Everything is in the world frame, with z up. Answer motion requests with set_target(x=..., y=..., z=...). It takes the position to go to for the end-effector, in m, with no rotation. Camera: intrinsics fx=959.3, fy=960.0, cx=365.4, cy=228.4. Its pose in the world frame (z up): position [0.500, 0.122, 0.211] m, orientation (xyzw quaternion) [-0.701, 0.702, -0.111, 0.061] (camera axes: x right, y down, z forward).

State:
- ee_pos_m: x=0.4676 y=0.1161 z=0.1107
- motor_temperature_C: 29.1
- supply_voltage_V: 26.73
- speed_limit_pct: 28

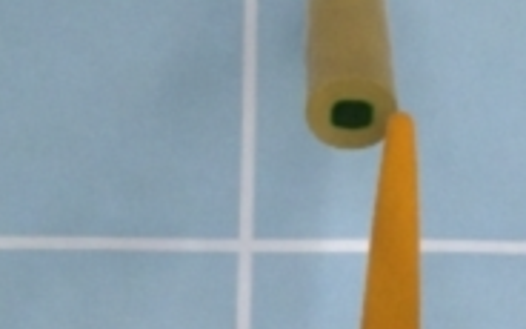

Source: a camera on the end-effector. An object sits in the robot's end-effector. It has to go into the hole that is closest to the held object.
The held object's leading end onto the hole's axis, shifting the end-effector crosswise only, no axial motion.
set_target(x=0.4648, y=0.1237, z=0.1059)

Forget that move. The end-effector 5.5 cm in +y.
set_target(x=0.4676, y=0.1711, z=0.1107)
